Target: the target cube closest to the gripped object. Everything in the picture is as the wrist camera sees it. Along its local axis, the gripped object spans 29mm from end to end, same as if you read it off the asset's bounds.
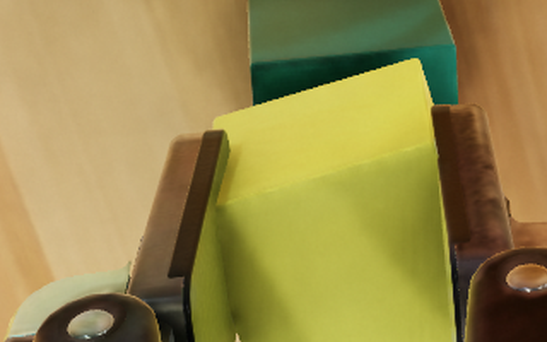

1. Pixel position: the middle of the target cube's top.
(359, 147)
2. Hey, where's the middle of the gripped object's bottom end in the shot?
(346, 180)
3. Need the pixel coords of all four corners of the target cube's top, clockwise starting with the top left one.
(248, 64), (457, 44), (464, 225), (264, 247)
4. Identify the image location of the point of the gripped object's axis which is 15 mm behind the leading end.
(347, 230)
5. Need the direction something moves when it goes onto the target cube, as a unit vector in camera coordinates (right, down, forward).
[-0.14, -0.31, 0.94]
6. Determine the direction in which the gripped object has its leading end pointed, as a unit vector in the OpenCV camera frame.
[-0.08, -0.22, 0.97]
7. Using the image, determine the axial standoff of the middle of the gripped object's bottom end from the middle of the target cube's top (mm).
10.0
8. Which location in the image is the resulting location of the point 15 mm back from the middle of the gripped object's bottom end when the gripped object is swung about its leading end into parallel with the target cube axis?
(355, 239)
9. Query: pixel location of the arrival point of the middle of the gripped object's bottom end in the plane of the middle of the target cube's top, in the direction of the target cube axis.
(341, 145)
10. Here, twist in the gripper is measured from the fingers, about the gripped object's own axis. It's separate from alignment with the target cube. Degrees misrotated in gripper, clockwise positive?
-11.1°
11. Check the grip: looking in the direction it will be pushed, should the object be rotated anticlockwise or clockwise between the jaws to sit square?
It should be rotated clockwise between the jaws.
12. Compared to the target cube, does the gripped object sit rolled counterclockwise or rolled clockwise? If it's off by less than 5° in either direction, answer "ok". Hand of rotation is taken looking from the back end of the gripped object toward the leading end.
Counterclockwise
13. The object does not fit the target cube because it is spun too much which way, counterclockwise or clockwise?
counterclockwise
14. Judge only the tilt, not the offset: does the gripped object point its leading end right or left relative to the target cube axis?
Right
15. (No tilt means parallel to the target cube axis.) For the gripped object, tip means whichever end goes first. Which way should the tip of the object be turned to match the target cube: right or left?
Left
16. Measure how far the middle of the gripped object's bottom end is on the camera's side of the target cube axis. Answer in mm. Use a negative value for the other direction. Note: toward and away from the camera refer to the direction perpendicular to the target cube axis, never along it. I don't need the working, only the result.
0.9
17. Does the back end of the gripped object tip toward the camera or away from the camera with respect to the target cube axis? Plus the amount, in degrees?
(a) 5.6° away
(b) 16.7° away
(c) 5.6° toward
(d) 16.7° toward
c
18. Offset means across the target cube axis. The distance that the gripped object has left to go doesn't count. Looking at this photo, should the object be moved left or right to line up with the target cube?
It should be moved right.
